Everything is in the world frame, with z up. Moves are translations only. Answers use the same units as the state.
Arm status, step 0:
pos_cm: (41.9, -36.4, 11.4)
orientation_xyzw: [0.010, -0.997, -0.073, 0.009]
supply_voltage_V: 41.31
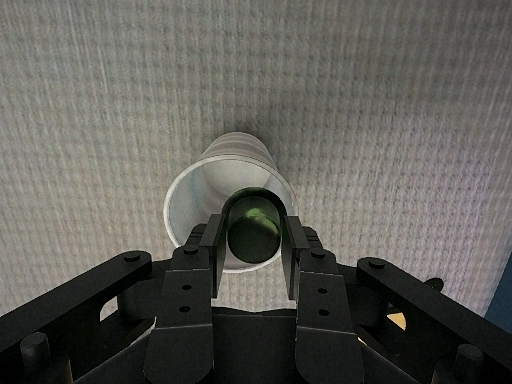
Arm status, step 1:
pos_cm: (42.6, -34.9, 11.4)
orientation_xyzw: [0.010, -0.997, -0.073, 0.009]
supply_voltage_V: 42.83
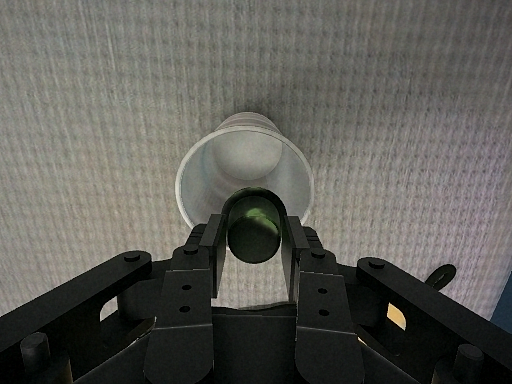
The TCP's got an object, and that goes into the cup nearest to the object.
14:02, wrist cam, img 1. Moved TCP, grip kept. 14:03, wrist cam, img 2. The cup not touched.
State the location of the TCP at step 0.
(41.9, -36.4, 11.4)
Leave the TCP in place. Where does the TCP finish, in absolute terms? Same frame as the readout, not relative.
(42.6, -34.9, 11.4)
